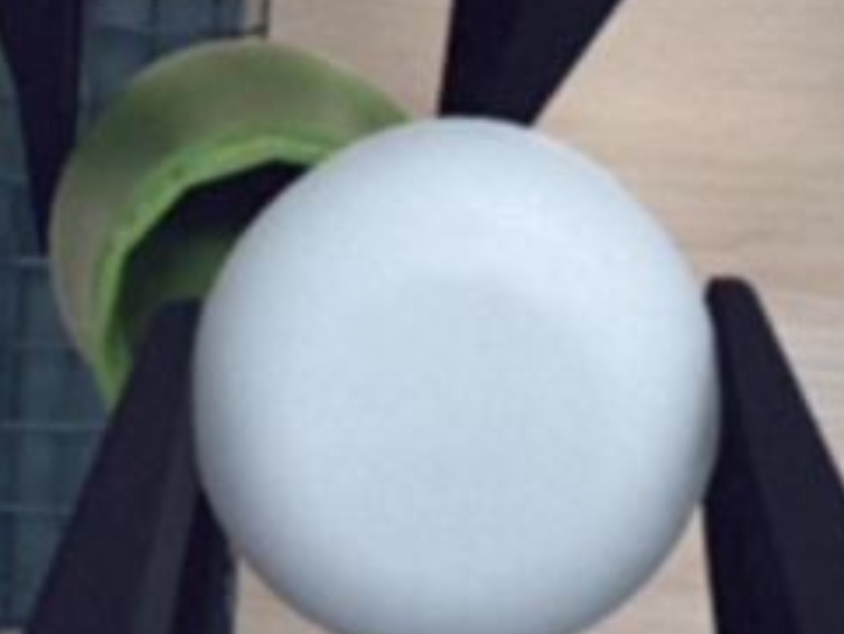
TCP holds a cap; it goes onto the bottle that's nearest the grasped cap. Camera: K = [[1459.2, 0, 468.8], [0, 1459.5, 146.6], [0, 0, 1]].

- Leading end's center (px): [457, 346]
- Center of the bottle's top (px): [284, 335]
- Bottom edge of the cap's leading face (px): [457, 570]
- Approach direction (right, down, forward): [-0.18, -0.04, 0.98]
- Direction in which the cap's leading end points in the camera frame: [-0.01, -0.08, 1.00]
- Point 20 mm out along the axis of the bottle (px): [297, 374]
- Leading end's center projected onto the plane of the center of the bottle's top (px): [442, 331]
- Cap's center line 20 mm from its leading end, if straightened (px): [501, 389]
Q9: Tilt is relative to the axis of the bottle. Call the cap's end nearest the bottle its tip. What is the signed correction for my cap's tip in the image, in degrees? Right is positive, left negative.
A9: -10°
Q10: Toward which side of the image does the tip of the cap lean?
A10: Right
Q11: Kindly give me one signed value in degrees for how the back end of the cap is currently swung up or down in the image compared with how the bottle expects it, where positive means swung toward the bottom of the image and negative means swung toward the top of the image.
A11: +2°
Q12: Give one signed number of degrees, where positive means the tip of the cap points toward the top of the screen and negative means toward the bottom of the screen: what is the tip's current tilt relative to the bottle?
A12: 2
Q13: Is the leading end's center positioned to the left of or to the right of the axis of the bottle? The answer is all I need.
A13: Right
